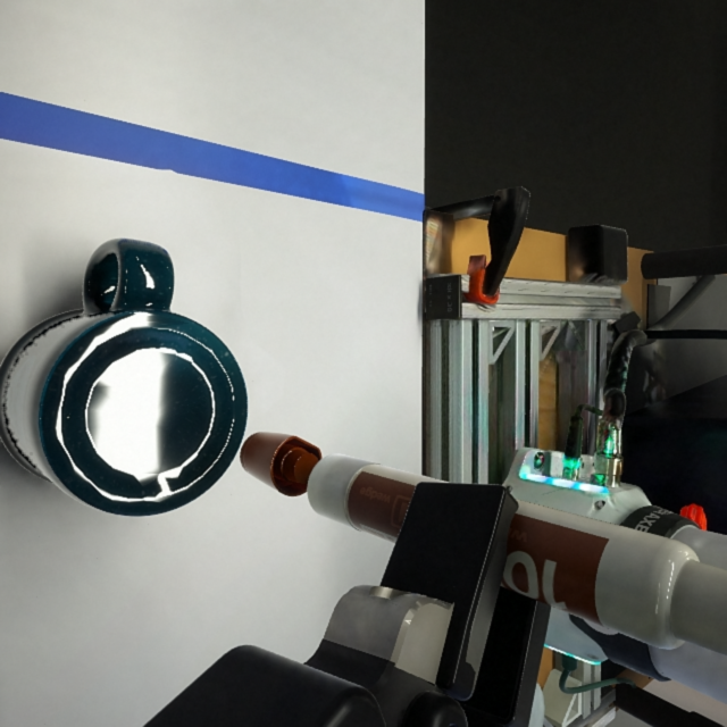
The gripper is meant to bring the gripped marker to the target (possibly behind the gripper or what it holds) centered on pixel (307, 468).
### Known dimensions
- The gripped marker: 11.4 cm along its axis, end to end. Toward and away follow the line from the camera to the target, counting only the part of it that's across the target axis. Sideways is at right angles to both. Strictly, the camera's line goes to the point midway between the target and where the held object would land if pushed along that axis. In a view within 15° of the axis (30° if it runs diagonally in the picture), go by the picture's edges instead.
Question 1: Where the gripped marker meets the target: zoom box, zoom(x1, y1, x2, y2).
zoom(290, 410, 430, 550)
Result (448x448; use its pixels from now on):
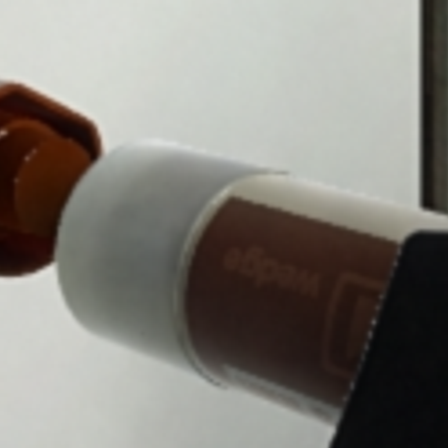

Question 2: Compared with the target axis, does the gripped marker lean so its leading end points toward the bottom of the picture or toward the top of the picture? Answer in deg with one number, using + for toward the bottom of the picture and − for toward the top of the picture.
0

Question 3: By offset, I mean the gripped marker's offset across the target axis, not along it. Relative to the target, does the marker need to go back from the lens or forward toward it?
Forward toward the lens, 2 mm.

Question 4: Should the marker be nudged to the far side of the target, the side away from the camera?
No

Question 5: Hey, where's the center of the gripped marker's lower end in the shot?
x=136, y=240

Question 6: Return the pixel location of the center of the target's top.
x=55, y=188

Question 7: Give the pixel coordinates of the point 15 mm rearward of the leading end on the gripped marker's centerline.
x=248, y=276

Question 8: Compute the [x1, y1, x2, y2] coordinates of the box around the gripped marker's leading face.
[53, 138, 213, 342]

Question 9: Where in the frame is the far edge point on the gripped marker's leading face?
x=207, y=263

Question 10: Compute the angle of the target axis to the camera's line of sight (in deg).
36

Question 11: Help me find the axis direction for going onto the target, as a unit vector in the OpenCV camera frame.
[-0.64, -0.04, 0.77]

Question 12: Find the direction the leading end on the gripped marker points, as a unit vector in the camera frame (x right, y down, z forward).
[-0.65, -0.04, 0.76]

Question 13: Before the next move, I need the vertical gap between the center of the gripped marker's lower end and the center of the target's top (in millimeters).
11

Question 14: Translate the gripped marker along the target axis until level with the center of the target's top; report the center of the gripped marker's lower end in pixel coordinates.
x=62, y=215

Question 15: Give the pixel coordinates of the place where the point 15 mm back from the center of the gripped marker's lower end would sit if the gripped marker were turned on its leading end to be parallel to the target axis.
x=246, y=277
